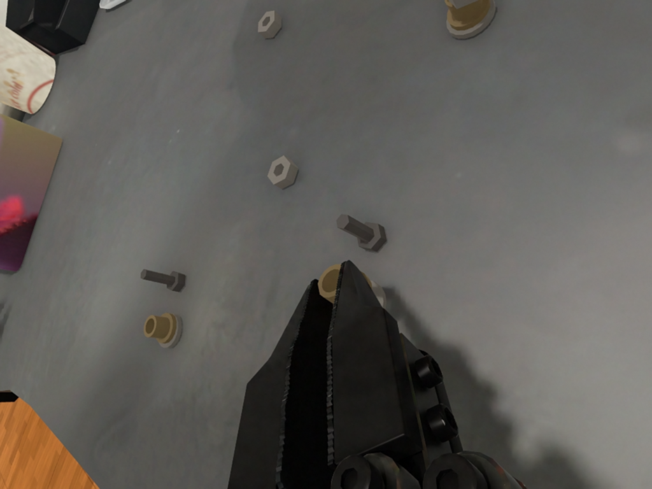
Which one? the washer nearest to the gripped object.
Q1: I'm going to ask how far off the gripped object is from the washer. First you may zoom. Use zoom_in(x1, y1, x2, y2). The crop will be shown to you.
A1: zoom_in(290, 180, 450, 340)
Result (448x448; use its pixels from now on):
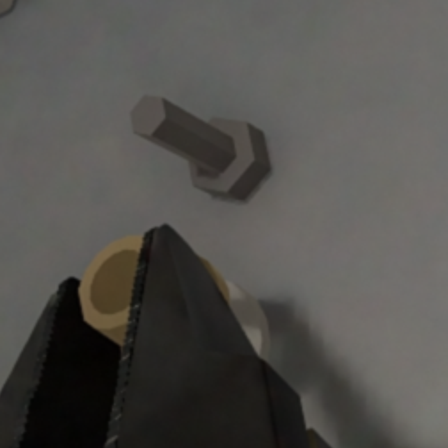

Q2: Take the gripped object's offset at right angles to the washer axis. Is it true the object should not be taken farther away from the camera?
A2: No

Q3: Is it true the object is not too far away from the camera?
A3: Yes

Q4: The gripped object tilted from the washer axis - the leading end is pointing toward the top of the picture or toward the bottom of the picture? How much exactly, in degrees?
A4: down, 13°

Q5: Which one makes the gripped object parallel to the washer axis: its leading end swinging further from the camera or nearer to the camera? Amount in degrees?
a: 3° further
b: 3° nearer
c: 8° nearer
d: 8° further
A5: d

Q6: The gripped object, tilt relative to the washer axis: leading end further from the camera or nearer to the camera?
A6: nearer
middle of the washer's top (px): (201, 344)
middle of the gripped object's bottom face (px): (171, 320)
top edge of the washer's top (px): (220, 277)
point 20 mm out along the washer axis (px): (97, 313)
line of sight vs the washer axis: 34°
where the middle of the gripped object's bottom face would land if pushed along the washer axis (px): (257, 348)
